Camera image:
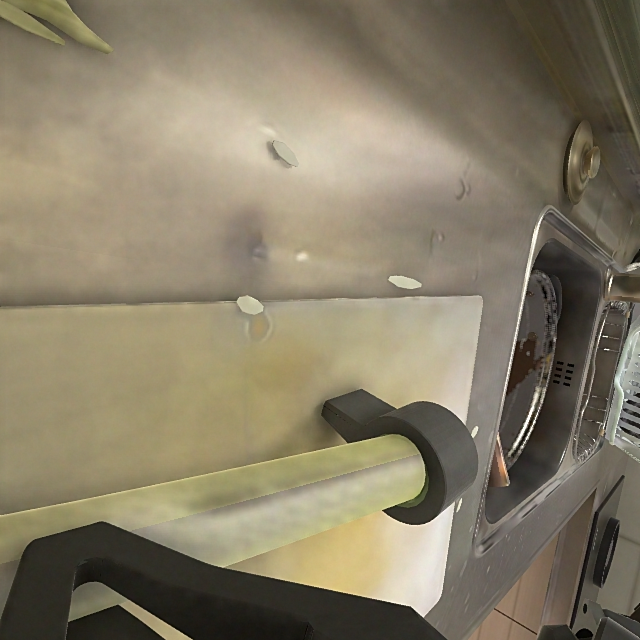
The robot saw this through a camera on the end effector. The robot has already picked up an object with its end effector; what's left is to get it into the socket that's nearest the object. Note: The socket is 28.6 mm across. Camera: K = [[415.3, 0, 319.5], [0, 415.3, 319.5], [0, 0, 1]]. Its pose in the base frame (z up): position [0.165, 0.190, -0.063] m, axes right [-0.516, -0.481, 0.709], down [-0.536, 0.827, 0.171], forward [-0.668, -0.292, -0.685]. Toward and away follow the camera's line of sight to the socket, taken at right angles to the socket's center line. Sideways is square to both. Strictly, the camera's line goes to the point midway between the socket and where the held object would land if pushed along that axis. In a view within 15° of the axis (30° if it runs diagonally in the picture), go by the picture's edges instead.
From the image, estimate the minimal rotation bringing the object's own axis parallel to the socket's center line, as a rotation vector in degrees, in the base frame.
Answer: [3, -4, 9]
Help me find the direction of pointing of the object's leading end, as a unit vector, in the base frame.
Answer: [-0.87, -0.49, 0.10]
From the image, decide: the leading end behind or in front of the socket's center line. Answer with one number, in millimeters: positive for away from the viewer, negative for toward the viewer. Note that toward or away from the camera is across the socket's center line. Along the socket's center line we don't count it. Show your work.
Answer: Leading end at [399, 466], socket at [396, 470]
Gap along the axis ≈ 2.6 mm
Pushed straight in, it lands at [403, 464]
Its miss has a component of 8.8 px toward the viewer
Scale that way ≈ 1.72 px/mm
Offset = 8.8 / 1.72 = 5.1 mm
Answer: -5.1
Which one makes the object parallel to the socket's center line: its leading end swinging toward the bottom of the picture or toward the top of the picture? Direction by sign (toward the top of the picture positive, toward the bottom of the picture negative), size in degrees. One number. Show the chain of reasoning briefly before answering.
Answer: Leading end at [399, 466]
50 mm back along its center line: [309, 488]
If it were straight, that would be at [316, 516]
The difference has a component of 27.1 px toward the top of the picture
At about 3.1 px/mm, that's 27.1 / 3.1 = 8.7 mm
Its tail end leans asin(8.7 / 50) = 10° that way, so its leading end points toward the bottom of the picture
Answer: 10
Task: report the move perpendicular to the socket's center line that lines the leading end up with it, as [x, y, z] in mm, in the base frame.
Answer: [-2.6, 3.3, -3.1]
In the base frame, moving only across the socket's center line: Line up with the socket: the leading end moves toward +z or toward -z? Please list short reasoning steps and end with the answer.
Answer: Move toward the bottom of the picture ≈ 0.6 mm, along [-0.42, 0.54, 0.73]
Move away from the viewer ≈ 5.1 mm, along [-0.45, 0.57, -0.68]
z: 0.6 × 0.73 + 5.1 × -0.68 = -3.0 mm
Answer: -z
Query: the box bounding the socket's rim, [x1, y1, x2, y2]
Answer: [370, 437, 424, 503]
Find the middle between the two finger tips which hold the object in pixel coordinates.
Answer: [59, 567]
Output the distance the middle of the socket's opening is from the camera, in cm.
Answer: 19.6 cm
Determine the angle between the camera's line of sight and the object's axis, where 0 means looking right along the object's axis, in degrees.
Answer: 40 degrees
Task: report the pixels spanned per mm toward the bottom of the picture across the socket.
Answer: 2.5
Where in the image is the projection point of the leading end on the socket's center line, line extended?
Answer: [392, 472]
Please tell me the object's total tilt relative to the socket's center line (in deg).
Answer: 10 degrees
